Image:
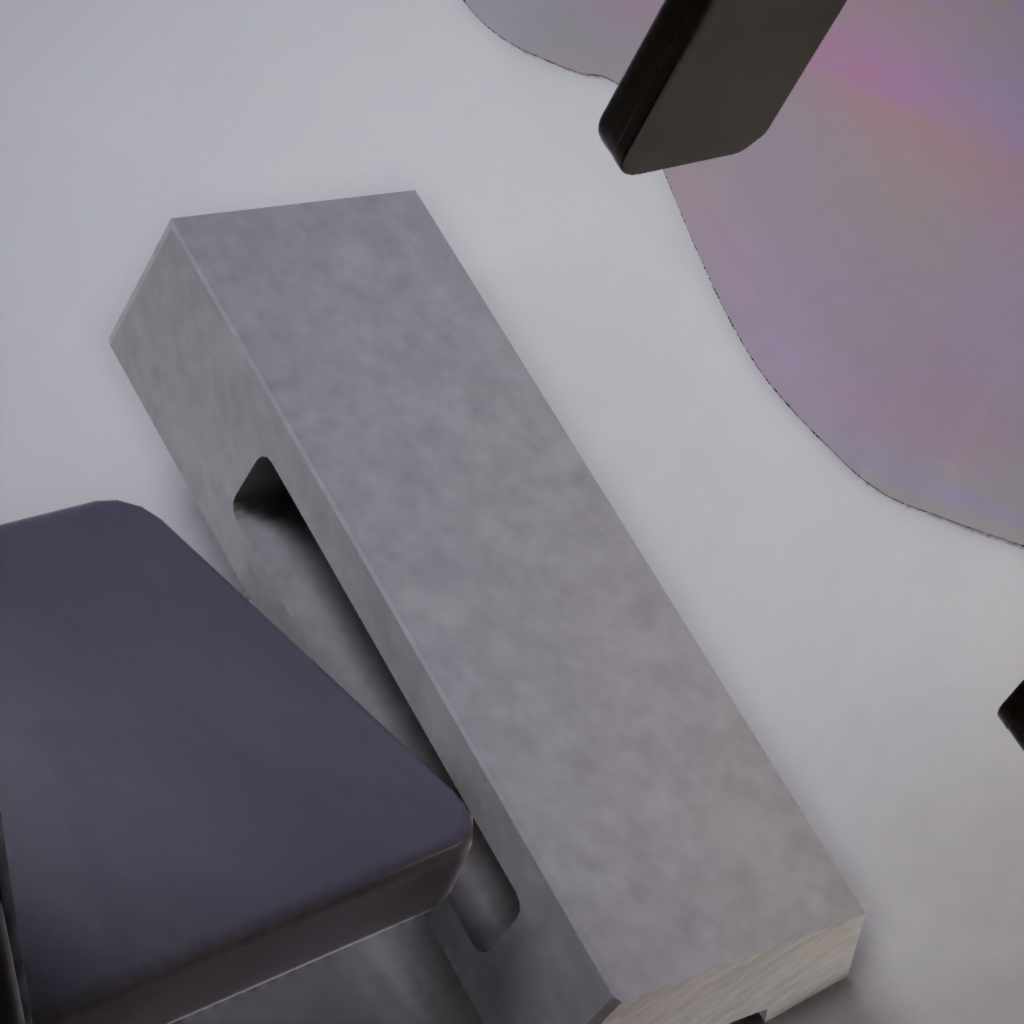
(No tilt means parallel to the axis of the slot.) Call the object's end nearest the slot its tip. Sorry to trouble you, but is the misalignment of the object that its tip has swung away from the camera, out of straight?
Yes
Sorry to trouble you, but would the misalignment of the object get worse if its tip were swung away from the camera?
Yes
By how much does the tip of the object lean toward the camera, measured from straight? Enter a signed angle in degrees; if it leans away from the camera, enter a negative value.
-8°
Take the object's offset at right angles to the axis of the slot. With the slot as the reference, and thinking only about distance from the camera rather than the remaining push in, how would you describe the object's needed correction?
Further from the camera
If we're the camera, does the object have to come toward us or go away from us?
away from us
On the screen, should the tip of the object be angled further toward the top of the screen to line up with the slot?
No
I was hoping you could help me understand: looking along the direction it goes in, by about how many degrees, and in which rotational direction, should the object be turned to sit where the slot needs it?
16° clockwise
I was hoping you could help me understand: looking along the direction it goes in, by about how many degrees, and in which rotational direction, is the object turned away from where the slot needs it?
16° counterclockwise
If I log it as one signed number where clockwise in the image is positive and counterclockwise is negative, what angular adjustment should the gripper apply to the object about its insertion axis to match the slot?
16°
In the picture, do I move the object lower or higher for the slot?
Move it lower in the picture.
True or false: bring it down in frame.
True
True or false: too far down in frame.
False
